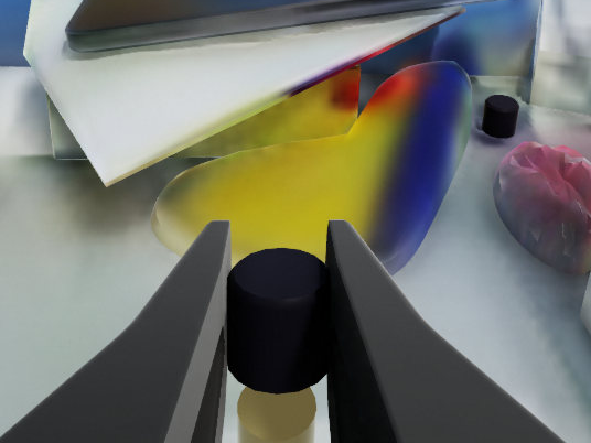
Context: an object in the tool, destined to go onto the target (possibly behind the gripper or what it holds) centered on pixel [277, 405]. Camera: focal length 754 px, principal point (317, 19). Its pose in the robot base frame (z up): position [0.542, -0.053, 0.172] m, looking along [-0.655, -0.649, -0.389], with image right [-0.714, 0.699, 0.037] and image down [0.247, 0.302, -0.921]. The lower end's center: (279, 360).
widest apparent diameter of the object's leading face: 106 px
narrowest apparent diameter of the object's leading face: 69 px
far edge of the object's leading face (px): (280, 327)
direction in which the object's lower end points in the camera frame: [-0.03, 0.98, 0.22]
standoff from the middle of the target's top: 7.0 mm
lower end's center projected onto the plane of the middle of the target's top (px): (278, 395)
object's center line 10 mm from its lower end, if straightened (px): (280, 306)
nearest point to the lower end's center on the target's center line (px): (277, 369)
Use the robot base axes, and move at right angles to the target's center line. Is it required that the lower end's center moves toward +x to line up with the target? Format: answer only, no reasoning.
yes
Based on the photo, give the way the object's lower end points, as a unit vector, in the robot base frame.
[0.12, 0.13, -0.98]
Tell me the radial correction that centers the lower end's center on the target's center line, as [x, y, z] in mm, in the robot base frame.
[1.3, 1.1, 0.0]
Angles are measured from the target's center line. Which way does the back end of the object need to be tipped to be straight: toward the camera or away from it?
The back end needs to be tipped toward the camera.
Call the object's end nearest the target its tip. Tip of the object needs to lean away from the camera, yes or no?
Yes
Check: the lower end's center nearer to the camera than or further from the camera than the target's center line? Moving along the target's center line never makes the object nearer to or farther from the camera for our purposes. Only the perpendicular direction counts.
further
